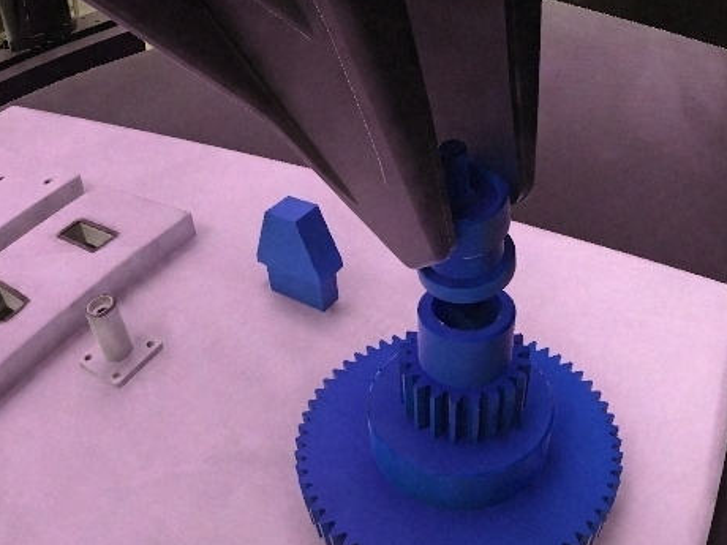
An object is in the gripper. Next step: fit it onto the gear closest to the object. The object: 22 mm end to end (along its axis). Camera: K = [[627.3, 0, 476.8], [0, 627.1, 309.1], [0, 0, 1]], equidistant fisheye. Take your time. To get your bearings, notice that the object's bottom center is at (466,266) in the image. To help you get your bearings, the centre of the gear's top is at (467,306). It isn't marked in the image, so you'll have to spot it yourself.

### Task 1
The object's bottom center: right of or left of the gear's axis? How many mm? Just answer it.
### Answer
left, 0.3 mm
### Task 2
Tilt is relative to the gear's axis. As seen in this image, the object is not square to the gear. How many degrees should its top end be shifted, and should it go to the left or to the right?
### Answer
6 degrees, to the right
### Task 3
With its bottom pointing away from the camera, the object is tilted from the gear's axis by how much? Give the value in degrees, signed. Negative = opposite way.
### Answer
12
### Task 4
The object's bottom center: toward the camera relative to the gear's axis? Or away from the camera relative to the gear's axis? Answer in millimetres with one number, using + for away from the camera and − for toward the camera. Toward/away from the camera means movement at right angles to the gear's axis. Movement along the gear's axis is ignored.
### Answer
0.4
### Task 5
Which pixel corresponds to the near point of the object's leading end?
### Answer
(466,305)
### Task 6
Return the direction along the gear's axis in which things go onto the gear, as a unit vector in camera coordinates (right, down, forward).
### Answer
[-0.04, 0.76, 0.65]
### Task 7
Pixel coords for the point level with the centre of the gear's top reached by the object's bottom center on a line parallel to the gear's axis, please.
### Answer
(465,304)
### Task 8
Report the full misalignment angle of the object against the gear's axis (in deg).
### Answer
14°
